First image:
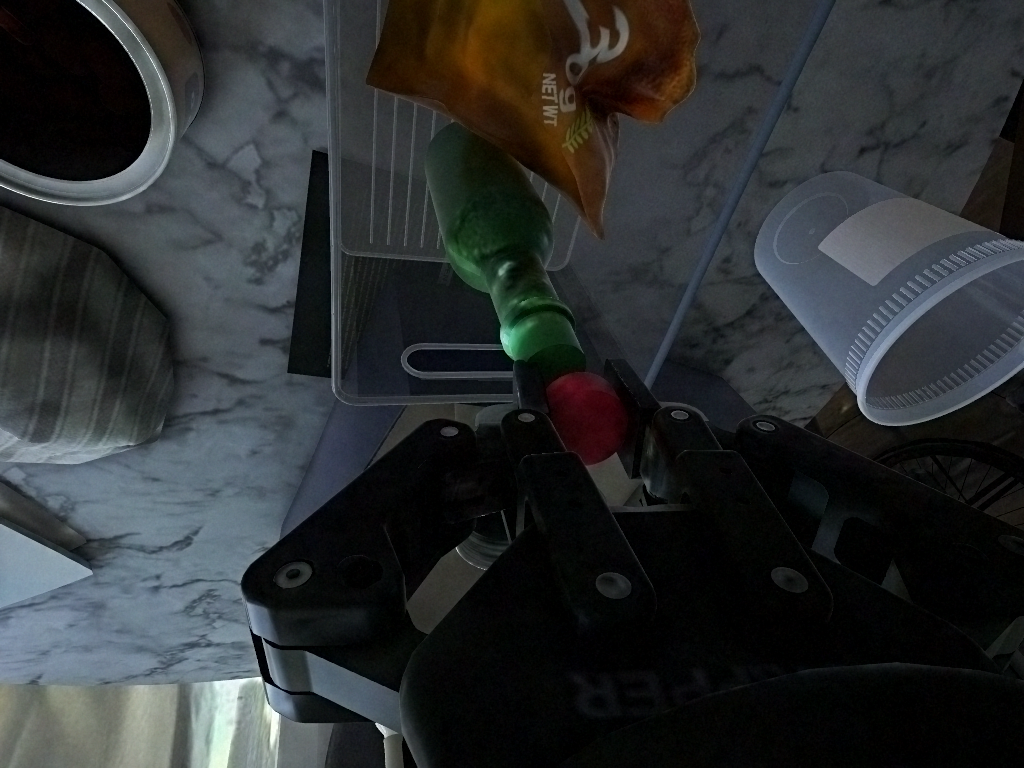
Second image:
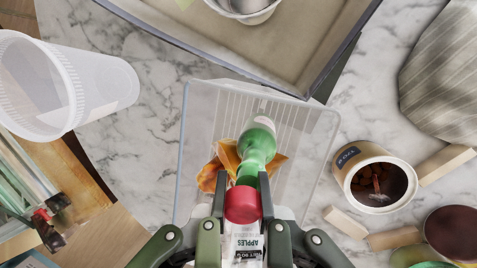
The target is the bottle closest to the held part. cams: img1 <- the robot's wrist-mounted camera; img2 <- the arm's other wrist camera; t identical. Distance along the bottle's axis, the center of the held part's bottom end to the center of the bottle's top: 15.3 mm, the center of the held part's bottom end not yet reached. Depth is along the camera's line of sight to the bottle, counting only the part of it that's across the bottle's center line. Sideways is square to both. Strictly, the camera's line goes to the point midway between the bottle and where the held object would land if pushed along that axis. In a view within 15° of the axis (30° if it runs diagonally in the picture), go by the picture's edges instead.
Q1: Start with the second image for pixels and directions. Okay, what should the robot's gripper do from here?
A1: Tilt the held part's rear end 9° left and 17° toward the camera, pivoting on its leading end. Shift the held part 3 mm right and 2 mm away from the camera. Then push it straight on.
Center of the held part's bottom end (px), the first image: (577, 408)
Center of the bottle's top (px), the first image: (554, 370)
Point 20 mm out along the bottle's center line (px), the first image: (573, 416)
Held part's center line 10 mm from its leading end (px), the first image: (584, 424)
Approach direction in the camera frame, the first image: [-0.22, -0.66, 0.72]
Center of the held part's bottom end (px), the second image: (242, 196)
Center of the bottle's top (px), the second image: (248, 187)
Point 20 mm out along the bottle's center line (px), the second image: (245, 203)
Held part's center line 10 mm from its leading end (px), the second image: (242, 209)
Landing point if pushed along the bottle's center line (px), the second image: (245, 184)
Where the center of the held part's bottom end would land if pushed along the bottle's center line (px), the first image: (562, 374)
